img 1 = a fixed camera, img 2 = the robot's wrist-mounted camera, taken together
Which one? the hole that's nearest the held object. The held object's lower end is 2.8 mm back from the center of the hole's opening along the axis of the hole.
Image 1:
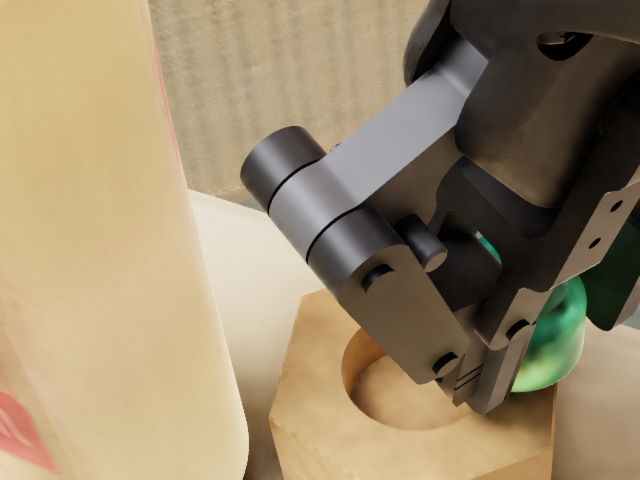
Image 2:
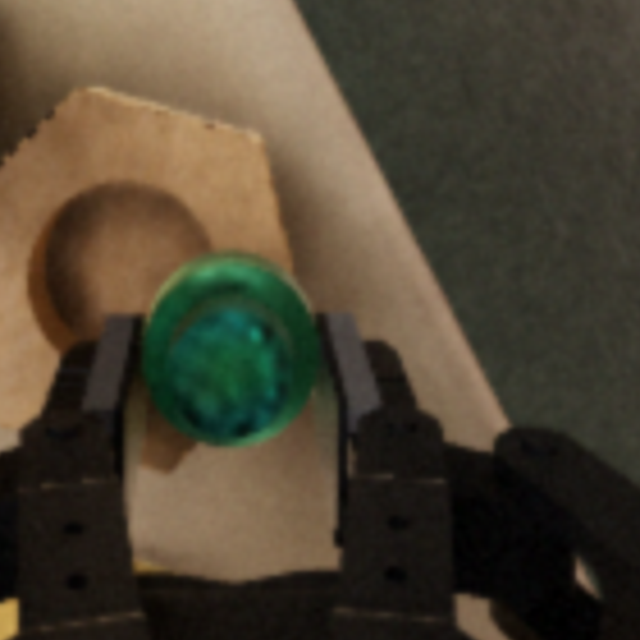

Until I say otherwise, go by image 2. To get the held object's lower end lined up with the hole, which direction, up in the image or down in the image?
up
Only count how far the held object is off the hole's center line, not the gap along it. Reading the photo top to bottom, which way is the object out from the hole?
Toward the bottom
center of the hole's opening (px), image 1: [417, 365]
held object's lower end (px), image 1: [514, 338]
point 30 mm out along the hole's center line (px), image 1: [410, 281]
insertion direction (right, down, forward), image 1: [0.11, 0.68, 0.72]
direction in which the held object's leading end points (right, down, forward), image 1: [0.10, 0.68, 0.72]
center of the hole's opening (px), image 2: [122, 277]
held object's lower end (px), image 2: [231, 335]
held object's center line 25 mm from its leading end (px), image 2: [230, 369]
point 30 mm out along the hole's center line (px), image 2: [100, 309]
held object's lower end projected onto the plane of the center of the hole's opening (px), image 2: [231, 331]
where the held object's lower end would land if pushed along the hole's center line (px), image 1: [514, 346]
